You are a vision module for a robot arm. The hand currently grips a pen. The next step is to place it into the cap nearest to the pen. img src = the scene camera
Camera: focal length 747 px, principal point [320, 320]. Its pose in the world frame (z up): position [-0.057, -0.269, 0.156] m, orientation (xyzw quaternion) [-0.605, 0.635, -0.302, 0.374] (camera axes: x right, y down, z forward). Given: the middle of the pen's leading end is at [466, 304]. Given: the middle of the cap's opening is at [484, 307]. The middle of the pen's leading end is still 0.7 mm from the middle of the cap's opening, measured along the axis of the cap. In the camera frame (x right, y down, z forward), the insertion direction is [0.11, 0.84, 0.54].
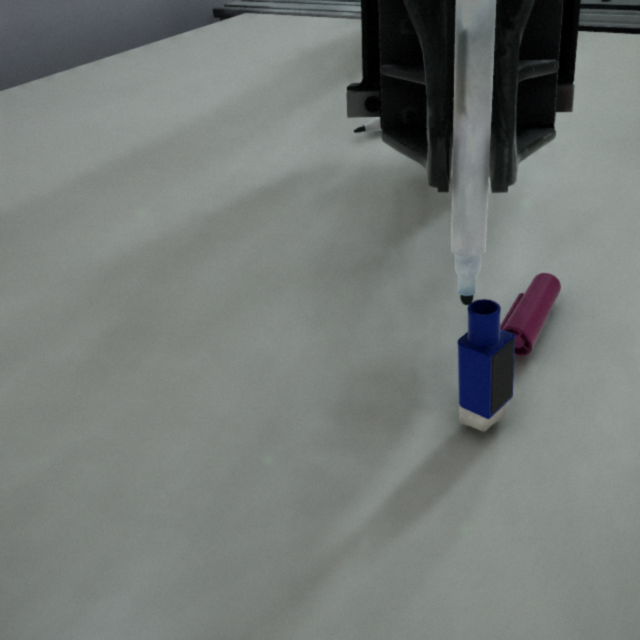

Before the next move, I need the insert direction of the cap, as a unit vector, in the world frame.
[0.00, 0.00, -1.00]
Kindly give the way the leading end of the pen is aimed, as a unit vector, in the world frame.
[-0.17, 0.06, -0.98]
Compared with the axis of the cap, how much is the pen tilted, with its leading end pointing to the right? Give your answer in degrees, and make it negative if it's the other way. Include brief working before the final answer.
Leading end at [466, 304]
50 mm back along its center line: [472, 121]
If it were straight, that would be at [465, 130]
The difference has a component of 6.3 px to the right
At about 4.11 px/mm, that's 6.3 / 4.11 = 1.5 mm
Its back end leans asin(1.5 / 50) = 2° that way, so its leading end points to the left
So: -2
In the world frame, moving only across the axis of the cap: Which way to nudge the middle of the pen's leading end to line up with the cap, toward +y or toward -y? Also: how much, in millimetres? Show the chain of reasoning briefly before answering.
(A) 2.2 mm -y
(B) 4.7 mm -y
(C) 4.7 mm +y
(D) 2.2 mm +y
Move to the right ≈ 4.8 mm, along [-0.16, -0.99, 0.00]
Move further from the camera ≈ -0.3 mm, along [0.99, -0.16, 0.00]
y: 4.8 × -0.99 + -0.3 × -0.16 = -4.7 mm
So: B
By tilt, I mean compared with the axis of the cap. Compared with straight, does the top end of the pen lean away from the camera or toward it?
away
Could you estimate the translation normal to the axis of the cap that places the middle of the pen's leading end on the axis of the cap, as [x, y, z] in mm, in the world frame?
[-1.0, -4.7, 0.0]
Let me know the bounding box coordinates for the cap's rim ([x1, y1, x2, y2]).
[470, 300, 497, 314]
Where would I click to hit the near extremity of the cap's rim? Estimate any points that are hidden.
[484, 314]
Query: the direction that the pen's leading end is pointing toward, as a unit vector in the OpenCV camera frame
[0.05, 0.92, 0.39]
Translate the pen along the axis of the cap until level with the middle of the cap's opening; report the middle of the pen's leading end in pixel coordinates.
[466, 306]
